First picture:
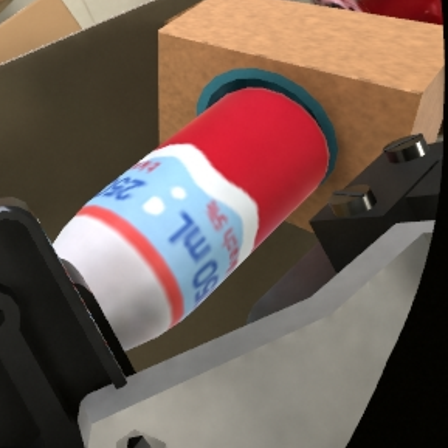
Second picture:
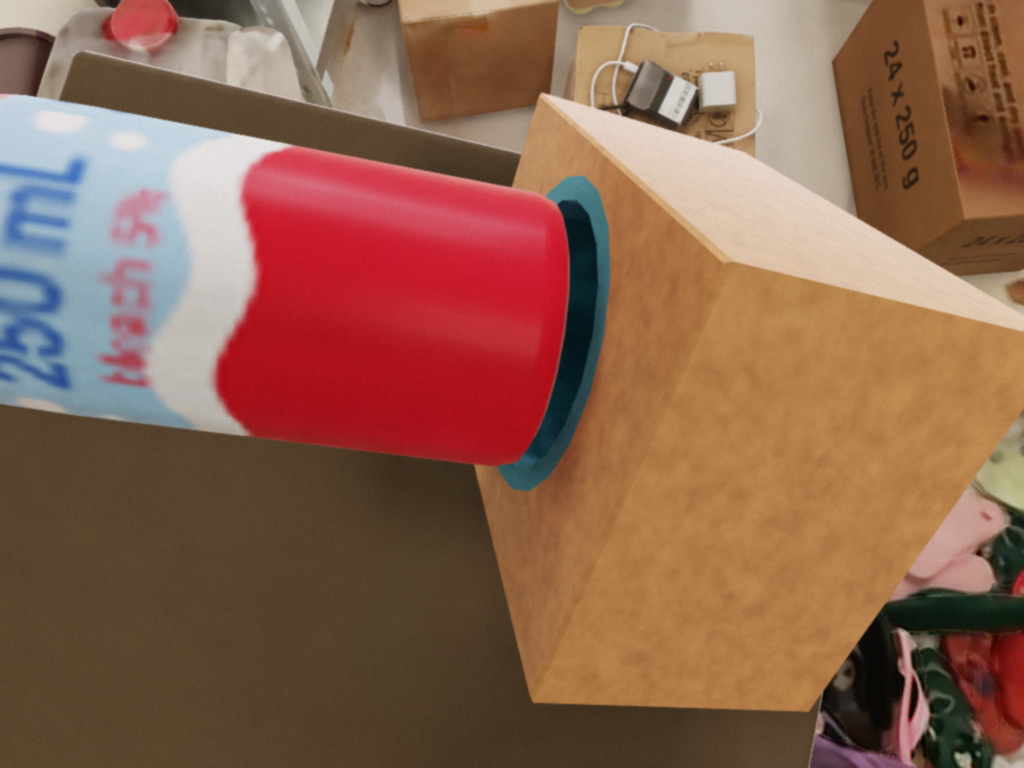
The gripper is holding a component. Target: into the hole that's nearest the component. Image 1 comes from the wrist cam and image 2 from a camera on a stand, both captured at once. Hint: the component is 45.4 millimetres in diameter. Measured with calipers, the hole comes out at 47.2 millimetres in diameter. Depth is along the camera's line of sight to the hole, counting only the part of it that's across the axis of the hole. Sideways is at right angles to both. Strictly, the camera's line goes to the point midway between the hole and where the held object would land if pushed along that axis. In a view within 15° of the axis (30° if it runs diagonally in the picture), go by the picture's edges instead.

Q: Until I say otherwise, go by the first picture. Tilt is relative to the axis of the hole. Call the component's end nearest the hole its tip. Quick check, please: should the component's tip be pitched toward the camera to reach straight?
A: No

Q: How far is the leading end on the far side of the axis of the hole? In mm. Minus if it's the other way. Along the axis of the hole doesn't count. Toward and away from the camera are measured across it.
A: -4.7
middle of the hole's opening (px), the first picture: (260, 134)
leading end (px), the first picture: (272, 137)
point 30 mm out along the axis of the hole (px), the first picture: (219, 173)
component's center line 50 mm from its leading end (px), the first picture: (187, 211)
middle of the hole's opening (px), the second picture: (539, 333)
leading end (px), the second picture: (536, 335)
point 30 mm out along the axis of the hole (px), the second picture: (370, 301)
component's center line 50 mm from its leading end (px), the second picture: (227, 286)
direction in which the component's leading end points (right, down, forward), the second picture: [0.97, 0.14, 0.19]
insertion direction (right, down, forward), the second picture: [0.94, 0.16, 0.30]
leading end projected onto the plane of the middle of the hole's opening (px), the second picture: (550, 337)
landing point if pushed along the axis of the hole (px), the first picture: (275, 134)
